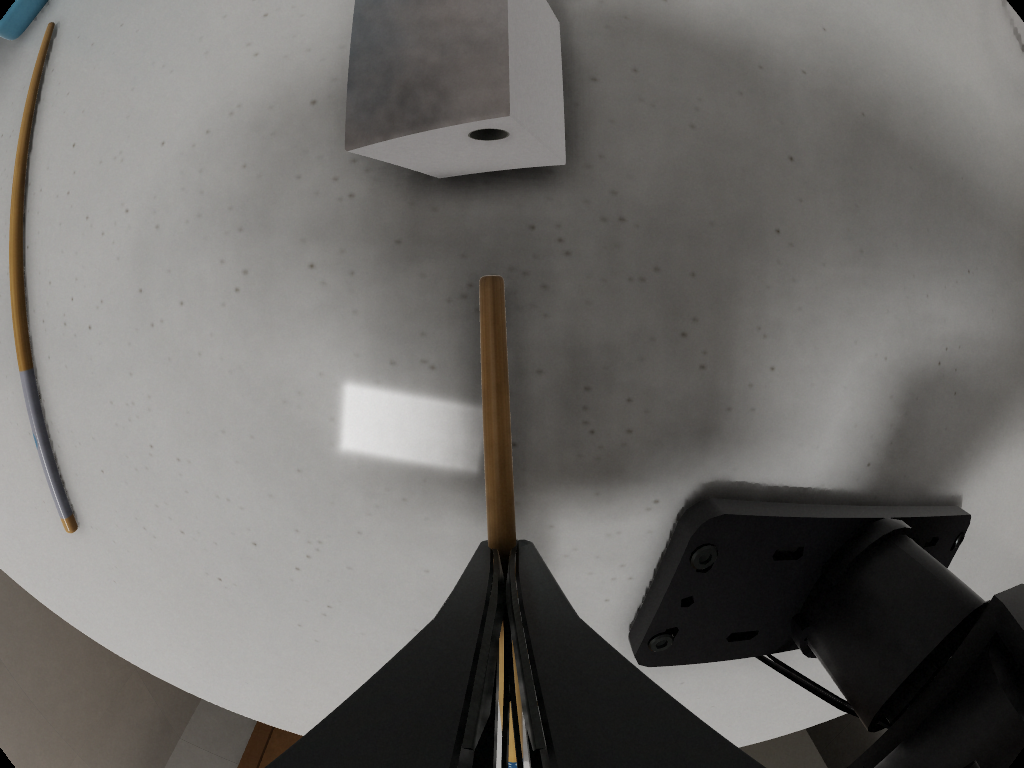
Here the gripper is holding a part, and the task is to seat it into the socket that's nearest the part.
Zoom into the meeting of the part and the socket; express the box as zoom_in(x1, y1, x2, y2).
zoom_in(270, 50, 680, 460)
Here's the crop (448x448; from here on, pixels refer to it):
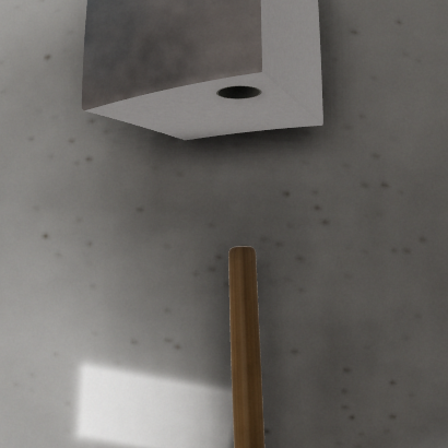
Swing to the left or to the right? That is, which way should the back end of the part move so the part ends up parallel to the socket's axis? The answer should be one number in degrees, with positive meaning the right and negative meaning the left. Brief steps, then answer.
Leading end at (241, 246)
30 mm back along its center line: (248, 426)
If it were straight, that would be at (247, 429)
The difference has a component of 1.4 px to the right
At about 5.92 px/mm, that's 1.4 / 5.92 = 0.2 mm
Its back end leans asin(0.2 / 30) = 0° that way
Final answer: 0
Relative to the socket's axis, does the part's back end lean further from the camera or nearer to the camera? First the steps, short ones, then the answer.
Leading end at (241, 246)
30 mm back along its center line: (248, 426)
If it were straight, that would be at (247, 429)
The difference has a component of 2.8 px further from the camera
At about 2.27 px/mm, that's 2.8 / 2.27 = 1.2 mm
Its back end leans asin(1.2 / 30) = 2° that way, so its leading end points nearer to the camera
Final answer: Further
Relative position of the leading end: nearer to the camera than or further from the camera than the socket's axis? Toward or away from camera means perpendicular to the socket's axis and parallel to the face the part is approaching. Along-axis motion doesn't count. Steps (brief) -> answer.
Leading end at (241, 246), socket at (239, 92)
Gap along the axis ≈ 25.3 mm
Pushed straight in, it lands at (239, 88)
Its miss has a component of 3.9 px nearer to the camera
Scale that way ≈ 1.89 px/mm
Offset = 3.9 / 1.89 = 2.1 mm
Final answer: Nearer
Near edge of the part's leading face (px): (242, 247)
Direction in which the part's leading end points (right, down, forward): [-0.02, -0.95, -0.30]
